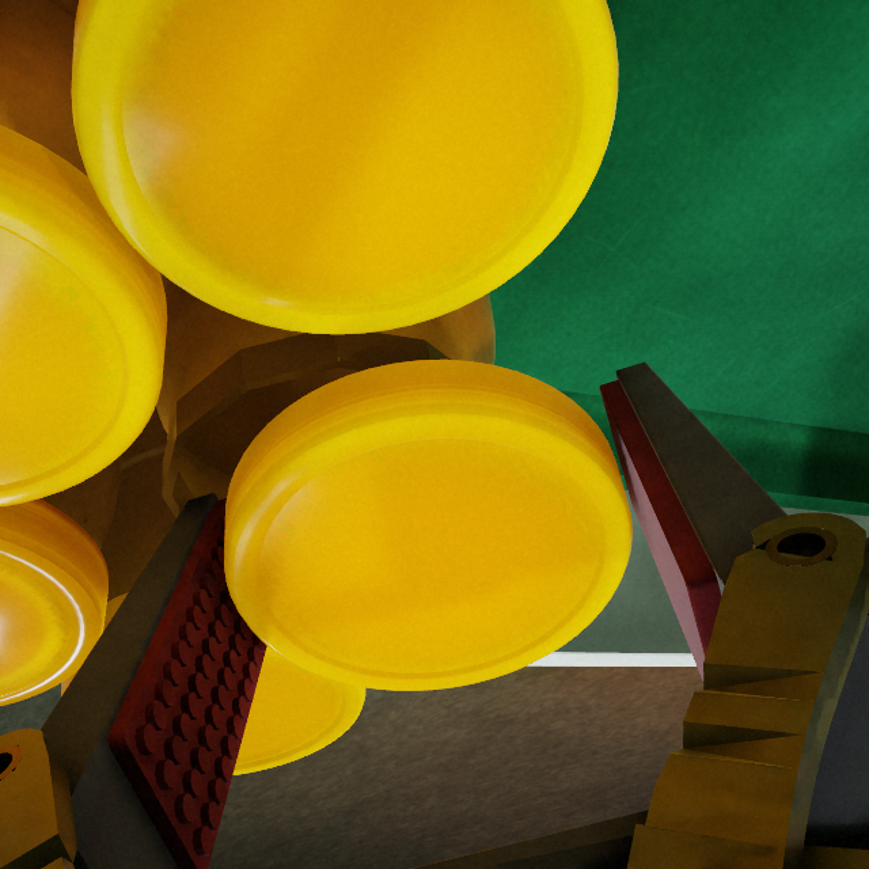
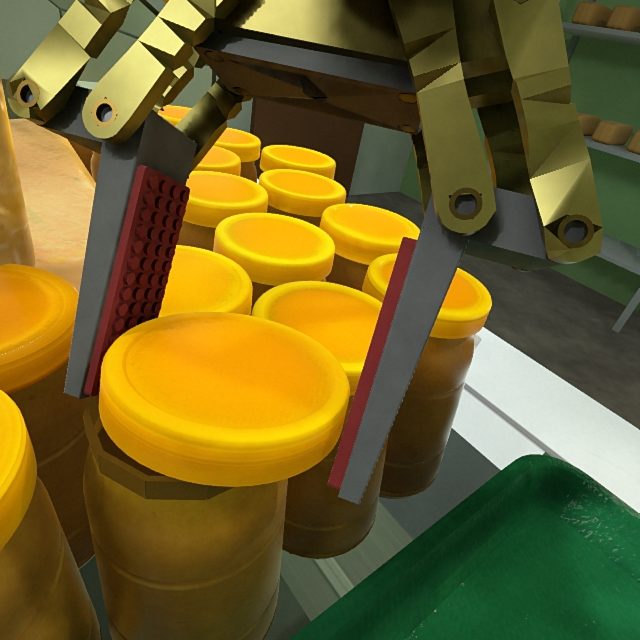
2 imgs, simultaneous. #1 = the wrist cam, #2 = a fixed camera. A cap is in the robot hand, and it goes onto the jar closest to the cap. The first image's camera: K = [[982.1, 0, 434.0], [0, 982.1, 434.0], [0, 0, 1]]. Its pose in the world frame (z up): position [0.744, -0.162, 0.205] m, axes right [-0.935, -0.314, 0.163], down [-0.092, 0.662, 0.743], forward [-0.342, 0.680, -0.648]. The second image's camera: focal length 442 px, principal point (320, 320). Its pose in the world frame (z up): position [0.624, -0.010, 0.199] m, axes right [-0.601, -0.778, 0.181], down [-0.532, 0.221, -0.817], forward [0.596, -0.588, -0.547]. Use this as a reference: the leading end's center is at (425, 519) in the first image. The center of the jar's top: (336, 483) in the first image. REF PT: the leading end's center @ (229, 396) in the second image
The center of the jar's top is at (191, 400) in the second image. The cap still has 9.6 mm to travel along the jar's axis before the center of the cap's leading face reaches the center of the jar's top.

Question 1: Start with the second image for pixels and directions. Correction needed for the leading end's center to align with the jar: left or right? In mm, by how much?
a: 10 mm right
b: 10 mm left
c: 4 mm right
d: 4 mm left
b
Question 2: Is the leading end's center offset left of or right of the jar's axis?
right
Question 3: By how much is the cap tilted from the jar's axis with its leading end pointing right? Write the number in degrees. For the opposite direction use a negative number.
-3
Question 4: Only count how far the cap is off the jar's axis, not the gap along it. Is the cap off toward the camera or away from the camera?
toward the camera
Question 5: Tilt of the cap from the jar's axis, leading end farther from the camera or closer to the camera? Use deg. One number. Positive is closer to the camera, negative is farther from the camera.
9
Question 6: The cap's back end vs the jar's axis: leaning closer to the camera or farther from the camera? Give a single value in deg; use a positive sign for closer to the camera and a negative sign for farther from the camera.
-9
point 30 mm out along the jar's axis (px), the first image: (358, 655)
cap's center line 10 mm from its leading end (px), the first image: (432, 569)
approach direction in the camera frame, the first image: [-0.16, -0.74, 0.65]
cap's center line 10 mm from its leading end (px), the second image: (234, 363)
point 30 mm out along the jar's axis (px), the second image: (194, 309)
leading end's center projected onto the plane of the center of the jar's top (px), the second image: (226, 423)
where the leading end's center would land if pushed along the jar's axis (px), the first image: (416, 470)
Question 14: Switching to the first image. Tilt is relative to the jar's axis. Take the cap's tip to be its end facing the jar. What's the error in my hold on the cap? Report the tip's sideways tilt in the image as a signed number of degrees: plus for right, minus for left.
3°
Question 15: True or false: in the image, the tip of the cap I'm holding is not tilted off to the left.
True
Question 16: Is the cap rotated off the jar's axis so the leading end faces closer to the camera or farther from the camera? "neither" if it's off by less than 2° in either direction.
farther
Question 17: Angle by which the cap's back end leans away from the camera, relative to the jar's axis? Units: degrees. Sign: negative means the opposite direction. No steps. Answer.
-9
